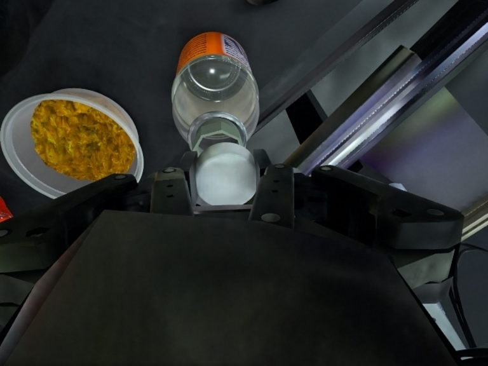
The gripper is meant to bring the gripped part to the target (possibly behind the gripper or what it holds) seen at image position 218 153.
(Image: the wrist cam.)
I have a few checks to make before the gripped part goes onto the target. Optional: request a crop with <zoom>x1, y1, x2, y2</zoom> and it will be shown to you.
<zoom>160, 110, 280, 230</zoom>
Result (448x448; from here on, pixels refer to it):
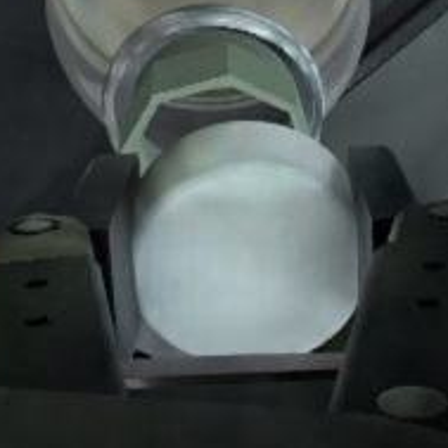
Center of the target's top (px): [218, 162]
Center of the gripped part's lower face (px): [246, 224]
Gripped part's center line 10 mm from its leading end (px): [248, 260]
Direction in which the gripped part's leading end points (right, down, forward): [-0.08, -0.55, 0.83]
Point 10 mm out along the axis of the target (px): [220, 200]
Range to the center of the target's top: 17.8 cm
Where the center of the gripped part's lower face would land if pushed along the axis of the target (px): [245, 208]
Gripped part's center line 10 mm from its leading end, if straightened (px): [249, 265]
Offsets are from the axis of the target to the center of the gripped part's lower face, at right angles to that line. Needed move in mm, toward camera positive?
8.6 mm
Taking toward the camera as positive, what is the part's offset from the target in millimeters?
-8.6 mm
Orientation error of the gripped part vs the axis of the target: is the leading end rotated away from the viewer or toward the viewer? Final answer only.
Away
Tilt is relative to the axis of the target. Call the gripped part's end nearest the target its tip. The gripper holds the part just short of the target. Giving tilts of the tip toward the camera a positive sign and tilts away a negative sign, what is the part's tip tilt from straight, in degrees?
-5°
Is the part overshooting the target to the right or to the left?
right
